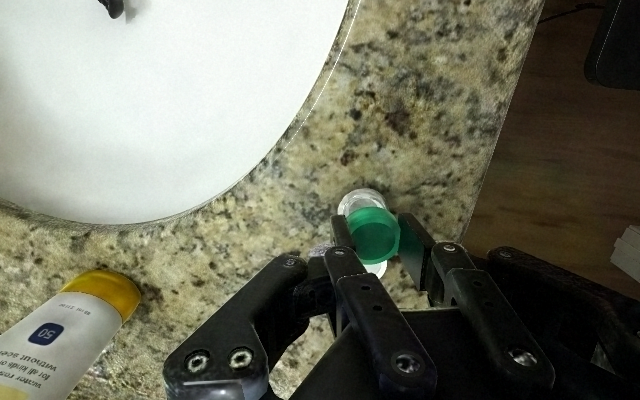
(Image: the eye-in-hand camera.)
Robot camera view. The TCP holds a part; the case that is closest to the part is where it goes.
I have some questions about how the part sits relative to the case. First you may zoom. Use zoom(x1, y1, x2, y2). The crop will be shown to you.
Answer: zoom(310, 150, 460, 300)
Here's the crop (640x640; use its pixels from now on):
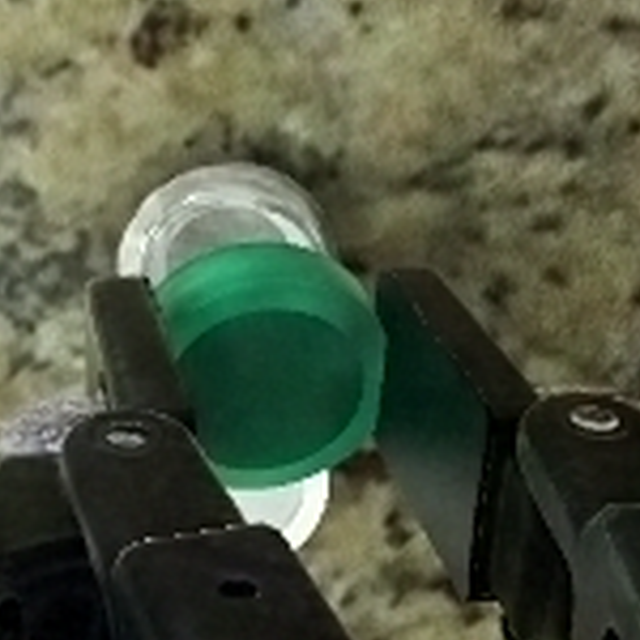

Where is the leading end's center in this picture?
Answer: (250,347)

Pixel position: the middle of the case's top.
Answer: (232,285)

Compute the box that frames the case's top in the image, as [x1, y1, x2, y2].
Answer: [137, 197, 327, 368]

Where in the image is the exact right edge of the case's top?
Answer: (327,265)

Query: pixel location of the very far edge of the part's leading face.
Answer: (270,442)

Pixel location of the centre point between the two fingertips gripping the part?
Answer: (258,340)

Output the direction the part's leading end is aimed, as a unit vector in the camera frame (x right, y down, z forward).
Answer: [-0.06, -0.50, 0.86]

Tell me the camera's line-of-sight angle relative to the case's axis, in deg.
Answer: 26

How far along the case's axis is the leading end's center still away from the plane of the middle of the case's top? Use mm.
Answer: 28.3 mm

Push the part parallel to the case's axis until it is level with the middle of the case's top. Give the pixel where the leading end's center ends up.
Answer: (229,252)

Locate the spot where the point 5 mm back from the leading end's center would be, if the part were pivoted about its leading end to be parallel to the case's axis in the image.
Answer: (255,367)

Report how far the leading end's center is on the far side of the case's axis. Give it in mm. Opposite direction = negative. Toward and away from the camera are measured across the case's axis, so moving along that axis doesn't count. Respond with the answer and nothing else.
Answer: -5.2

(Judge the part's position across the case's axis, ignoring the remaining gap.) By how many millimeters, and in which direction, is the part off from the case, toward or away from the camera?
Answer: 5.2 mm toward the camera

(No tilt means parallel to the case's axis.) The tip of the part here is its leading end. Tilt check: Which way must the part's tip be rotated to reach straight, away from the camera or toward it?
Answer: The tip must be rotated 8° away from the camera.

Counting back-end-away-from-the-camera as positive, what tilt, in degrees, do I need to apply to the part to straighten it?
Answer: -8 degrees

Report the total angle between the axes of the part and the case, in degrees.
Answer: 9
